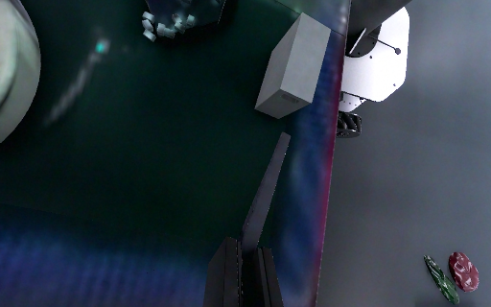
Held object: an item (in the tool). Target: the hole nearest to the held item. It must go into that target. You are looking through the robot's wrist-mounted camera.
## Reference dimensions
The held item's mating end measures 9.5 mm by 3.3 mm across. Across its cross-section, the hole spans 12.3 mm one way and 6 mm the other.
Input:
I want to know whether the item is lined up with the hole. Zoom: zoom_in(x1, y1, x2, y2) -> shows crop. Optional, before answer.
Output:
zoom_in(230, 70, 340, 180)
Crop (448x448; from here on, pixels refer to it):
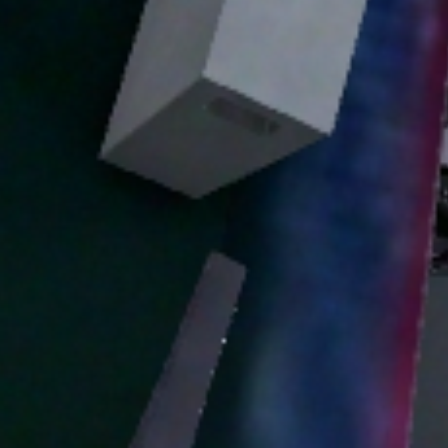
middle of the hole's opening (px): [242, 117]
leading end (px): [228, 260]
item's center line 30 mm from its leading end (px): [165, 434]
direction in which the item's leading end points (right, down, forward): [0.36, -0.93, 0.11]
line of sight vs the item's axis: 74 deg

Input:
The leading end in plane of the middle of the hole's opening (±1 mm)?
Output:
no
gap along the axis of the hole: 22.7 mm
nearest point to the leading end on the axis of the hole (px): [205, 247]
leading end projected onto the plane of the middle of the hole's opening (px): [264, 133]

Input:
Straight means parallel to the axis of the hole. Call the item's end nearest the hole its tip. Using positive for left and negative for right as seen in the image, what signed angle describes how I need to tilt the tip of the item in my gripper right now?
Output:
4°

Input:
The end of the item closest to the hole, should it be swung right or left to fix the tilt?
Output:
It should be swung left.

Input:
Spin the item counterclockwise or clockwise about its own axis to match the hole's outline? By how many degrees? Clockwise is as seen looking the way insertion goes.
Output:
Unclear from this view: probably between 15 deg clockwise and 16 deg counterclockwise. A closer look or another angle would help.

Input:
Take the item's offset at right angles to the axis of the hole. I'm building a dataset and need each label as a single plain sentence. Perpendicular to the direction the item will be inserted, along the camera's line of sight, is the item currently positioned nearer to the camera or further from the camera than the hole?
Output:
It is positioned further from the camera.
